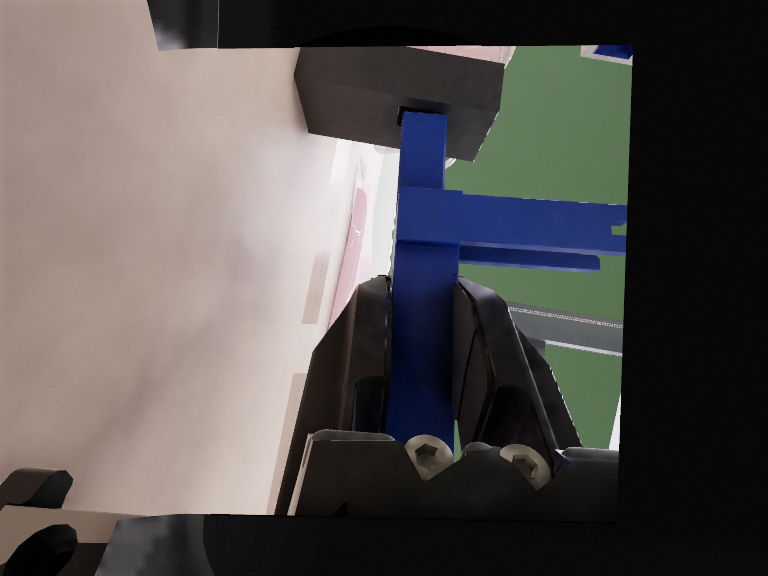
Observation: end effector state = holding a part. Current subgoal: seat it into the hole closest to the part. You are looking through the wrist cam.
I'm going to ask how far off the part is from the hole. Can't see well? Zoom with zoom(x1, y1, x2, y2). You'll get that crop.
zoom(370, 90, 570, 290)
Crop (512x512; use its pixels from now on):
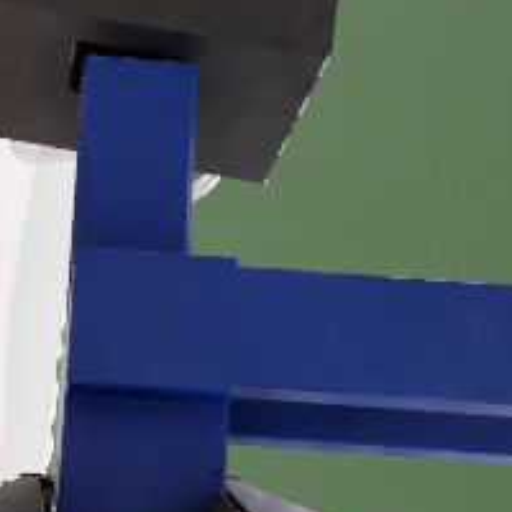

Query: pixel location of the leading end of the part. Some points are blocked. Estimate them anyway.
(137, 79)

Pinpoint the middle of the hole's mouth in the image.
(127, 76)

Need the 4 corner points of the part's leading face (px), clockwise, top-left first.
(84, 50), (199, 58), (186, 107), (80, 99)

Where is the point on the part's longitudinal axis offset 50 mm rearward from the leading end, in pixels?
(122, 368)

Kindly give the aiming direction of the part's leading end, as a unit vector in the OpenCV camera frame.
[0.07, -0.97, 0.23]

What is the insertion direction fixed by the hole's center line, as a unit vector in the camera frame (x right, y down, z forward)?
[0.17, -0.96, 0.21]

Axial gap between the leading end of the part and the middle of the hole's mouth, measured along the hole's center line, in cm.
0.3 cm

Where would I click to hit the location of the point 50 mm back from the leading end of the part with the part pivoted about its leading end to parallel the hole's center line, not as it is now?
(89, 366)

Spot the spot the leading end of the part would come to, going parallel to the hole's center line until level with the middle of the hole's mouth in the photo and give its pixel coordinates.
(140, 61)

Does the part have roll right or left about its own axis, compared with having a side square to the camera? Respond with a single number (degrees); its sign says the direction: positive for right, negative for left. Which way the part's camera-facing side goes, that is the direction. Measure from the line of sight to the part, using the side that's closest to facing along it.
4

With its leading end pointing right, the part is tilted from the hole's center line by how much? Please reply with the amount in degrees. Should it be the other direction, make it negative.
-6

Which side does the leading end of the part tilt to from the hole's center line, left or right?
left

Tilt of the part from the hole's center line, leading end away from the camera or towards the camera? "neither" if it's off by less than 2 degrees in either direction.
neither

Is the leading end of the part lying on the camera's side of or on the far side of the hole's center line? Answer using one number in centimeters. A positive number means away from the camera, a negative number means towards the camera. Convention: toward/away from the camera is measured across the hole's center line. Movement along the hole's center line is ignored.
-0.4
